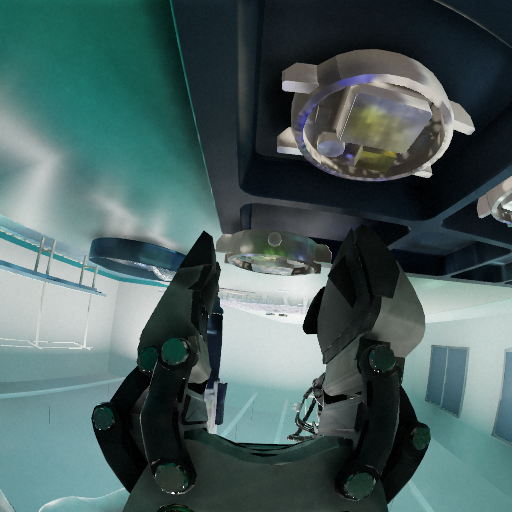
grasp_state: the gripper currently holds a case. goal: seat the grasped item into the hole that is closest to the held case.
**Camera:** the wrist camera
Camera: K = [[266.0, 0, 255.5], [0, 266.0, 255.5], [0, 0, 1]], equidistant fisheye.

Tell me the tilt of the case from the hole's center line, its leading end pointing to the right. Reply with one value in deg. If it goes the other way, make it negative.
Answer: 1.1
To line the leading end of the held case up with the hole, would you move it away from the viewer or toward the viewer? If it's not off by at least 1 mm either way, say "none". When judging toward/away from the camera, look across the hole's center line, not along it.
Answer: away
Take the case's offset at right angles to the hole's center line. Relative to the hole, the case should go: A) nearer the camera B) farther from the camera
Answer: B
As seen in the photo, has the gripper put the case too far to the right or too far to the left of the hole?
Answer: It has put it too far to the left.
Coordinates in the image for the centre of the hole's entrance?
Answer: (313, 242)
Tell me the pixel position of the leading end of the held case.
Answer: (274, 242)
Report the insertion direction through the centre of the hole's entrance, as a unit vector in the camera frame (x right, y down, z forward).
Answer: [0.11, -0.96, 0.25]
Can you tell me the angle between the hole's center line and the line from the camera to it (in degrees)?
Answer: 71.7
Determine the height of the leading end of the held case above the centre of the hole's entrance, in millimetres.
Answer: 3
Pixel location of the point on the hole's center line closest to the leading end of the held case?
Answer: (313, 250)
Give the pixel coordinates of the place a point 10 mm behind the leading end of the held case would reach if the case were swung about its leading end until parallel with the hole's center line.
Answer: (272, 267)
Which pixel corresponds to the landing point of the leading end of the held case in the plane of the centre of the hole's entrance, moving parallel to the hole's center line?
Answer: (275, 234)
